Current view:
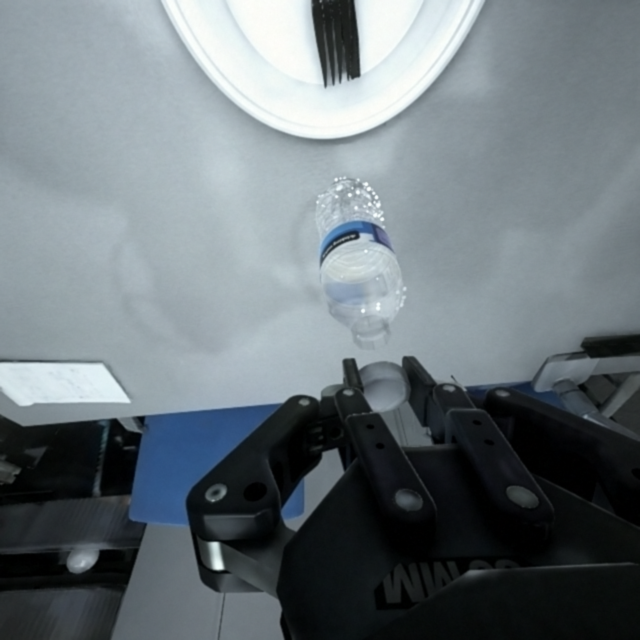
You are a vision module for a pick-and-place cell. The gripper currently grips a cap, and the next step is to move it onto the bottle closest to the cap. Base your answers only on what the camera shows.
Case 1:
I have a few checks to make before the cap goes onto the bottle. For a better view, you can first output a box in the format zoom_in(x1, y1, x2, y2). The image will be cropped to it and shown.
zoom_in(310, 280, 440, 410)
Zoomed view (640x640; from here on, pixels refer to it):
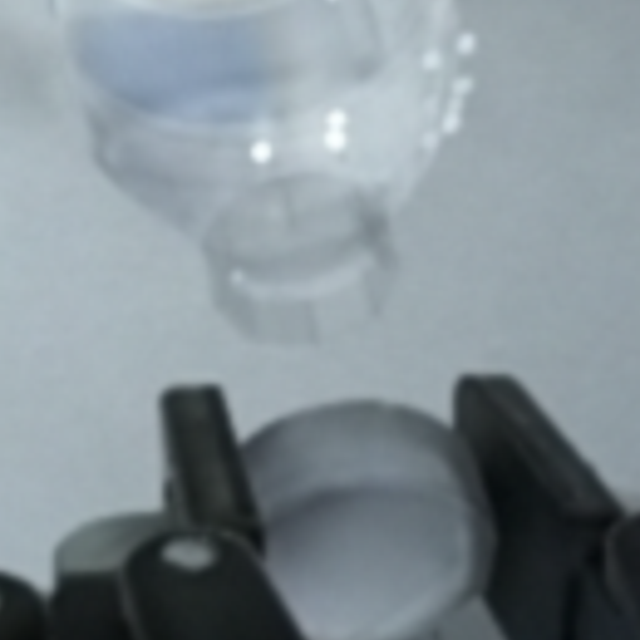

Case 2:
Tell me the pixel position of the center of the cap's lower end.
(342, 485)

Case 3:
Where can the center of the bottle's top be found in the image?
(305, 290)

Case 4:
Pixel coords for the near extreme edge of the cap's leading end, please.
(324, 398)

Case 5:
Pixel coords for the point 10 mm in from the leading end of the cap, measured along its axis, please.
(359, 557)

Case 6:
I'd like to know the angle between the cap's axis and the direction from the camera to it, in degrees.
51°

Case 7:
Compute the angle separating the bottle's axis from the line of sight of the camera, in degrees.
50°

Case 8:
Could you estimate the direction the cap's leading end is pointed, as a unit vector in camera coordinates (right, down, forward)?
[-0.02, -0.63, 0.78]

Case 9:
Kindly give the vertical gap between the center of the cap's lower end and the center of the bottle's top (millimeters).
31.3 mm

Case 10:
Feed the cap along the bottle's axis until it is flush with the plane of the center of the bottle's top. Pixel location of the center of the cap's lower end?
(301, 277)

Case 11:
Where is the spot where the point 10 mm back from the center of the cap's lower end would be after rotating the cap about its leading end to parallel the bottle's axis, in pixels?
(358, 563)

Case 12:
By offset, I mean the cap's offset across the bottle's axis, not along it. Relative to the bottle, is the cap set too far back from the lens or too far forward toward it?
Too far forward toward the lens, 2.6 mm.

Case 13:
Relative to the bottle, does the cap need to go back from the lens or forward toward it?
Back from the lens, 2.6 mm.

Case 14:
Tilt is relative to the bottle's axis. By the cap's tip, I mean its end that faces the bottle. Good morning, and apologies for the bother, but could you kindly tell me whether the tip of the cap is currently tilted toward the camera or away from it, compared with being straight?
Away

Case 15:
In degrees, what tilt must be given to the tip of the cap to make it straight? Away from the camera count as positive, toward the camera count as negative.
-6°
